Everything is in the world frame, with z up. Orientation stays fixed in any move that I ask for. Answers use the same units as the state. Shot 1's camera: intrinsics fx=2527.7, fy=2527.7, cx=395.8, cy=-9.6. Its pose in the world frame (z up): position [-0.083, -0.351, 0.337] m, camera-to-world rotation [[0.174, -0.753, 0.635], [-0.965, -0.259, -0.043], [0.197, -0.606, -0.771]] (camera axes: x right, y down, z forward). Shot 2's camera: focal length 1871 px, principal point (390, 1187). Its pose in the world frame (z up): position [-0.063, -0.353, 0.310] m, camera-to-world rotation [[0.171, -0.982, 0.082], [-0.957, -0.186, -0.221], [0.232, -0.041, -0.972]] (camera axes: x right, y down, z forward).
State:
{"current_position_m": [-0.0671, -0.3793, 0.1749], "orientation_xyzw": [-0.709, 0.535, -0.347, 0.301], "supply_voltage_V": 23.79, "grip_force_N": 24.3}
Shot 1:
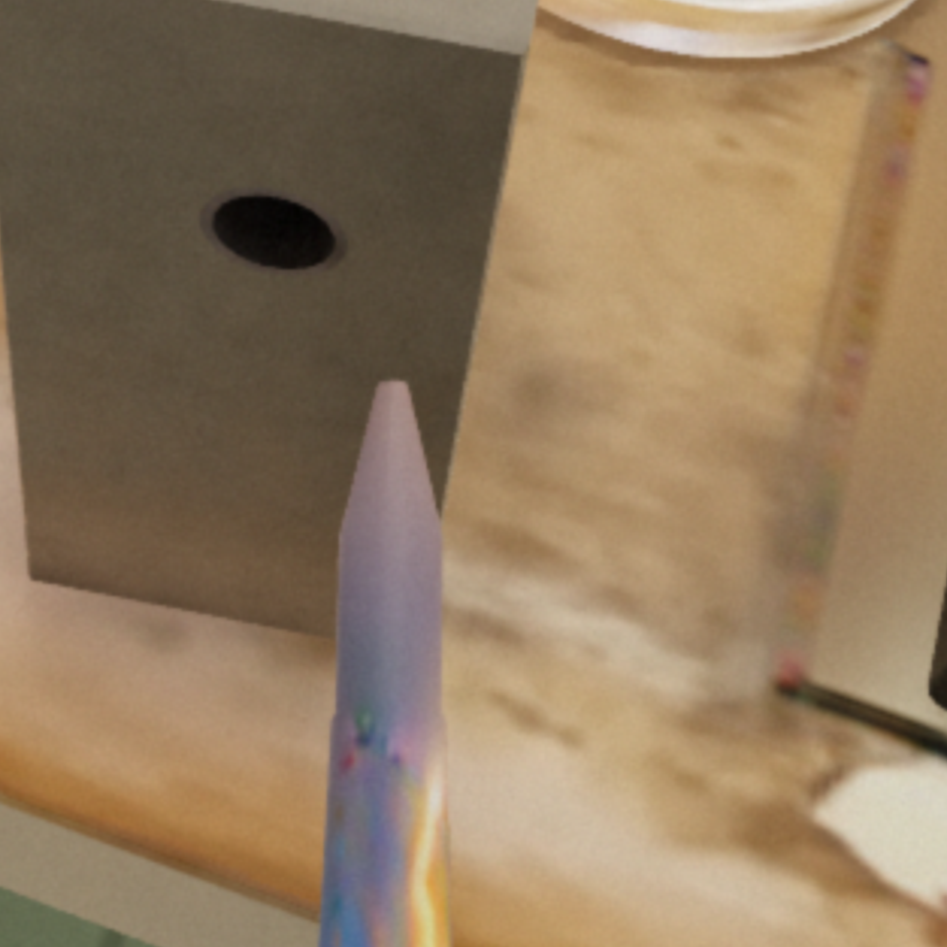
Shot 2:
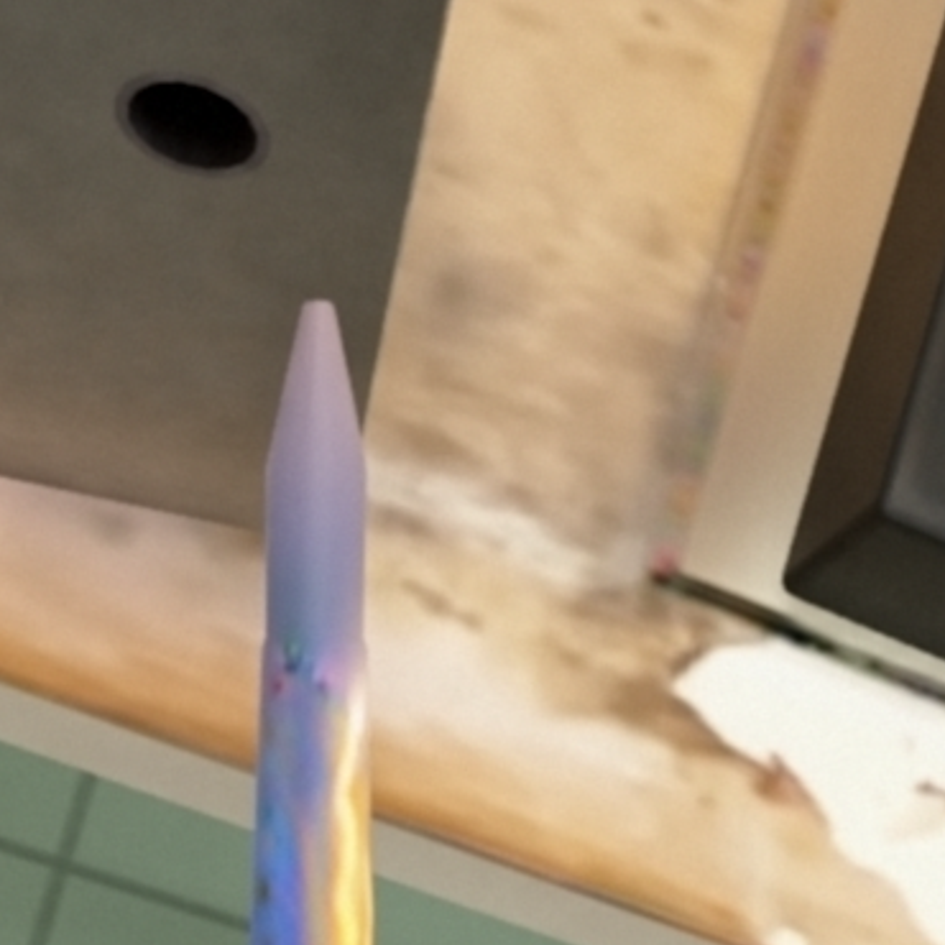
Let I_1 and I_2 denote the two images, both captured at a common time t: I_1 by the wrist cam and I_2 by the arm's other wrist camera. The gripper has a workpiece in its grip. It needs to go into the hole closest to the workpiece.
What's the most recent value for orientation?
[-0.709, 0.535, -0.347, 0.301]
